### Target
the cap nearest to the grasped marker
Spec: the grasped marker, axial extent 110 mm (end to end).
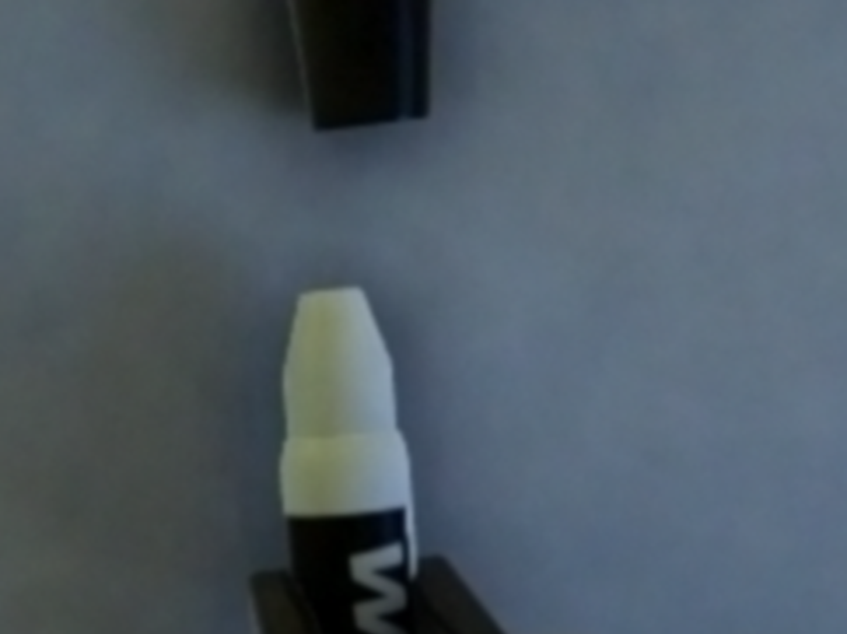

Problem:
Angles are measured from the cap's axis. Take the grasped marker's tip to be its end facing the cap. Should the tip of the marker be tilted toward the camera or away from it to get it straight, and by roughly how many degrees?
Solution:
Toward the camera, 12°

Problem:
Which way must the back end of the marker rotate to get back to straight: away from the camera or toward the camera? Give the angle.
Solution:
Away from the camera, 12°
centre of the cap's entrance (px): (370, 122)
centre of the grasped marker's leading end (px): (330, 292)
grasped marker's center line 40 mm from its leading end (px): (353, 591)
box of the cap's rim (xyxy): [313, 115, 428, 129]
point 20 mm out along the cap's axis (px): (381, 281)
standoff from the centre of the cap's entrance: 20.3 mm
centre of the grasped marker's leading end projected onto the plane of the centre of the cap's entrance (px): (317, 129)
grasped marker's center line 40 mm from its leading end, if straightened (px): (354, 575)
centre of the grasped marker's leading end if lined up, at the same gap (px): (381, 283)
